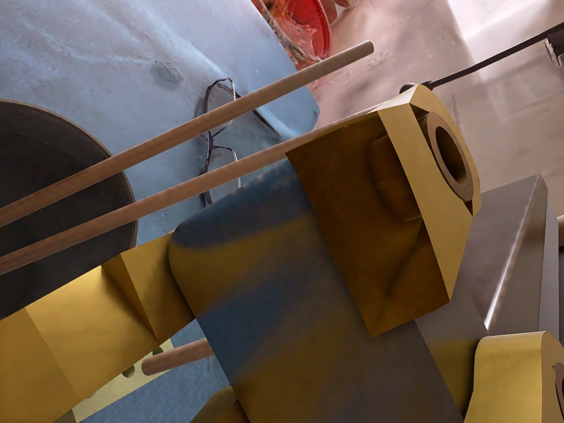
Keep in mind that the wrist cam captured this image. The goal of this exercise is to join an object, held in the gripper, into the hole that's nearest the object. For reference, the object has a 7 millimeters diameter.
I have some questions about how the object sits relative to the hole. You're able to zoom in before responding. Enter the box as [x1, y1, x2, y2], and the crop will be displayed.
[90, 303, 210, 423]
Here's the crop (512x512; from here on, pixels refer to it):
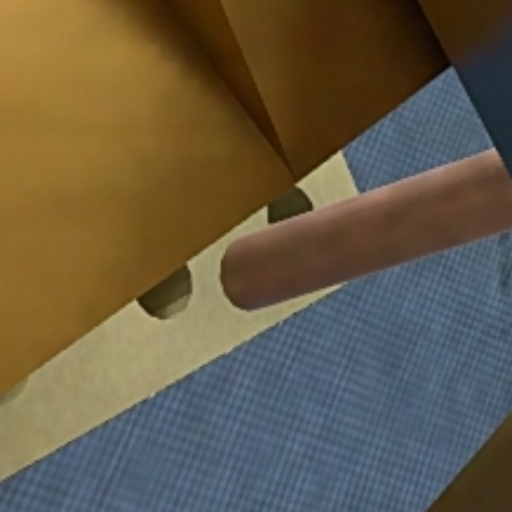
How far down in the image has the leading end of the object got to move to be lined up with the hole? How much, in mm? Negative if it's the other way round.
-3.2
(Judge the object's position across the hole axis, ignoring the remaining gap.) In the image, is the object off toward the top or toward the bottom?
Bottom
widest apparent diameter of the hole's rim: 81 px
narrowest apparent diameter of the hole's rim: 60 px
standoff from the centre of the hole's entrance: 9.9 mm
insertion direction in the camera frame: [-0.84, 0.49, 0.24]
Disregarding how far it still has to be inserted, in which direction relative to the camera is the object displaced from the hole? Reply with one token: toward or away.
toward
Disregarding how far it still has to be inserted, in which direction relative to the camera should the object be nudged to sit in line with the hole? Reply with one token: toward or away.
away
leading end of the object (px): (246, 273)
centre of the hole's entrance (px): (161, 280)
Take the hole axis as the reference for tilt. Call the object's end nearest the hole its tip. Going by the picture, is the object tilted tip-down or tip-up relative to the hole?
tip-up
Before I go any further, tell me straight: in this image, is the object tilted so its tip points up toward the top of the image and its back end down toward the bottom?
Yes
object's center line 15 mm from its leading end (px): (356, 237)
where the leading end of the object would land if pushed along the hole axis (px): (169, 313)
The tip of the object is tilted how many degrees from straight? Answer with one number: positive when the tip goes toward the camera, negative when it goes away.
-10°
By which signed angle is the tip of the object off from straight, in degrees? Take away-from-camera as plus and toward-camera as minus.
+10°
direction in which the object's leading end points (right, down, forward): [-0.82, 0.40, 0.42]
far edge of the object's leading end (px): (274, 259)
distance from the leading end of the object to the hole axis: 3.2 mm
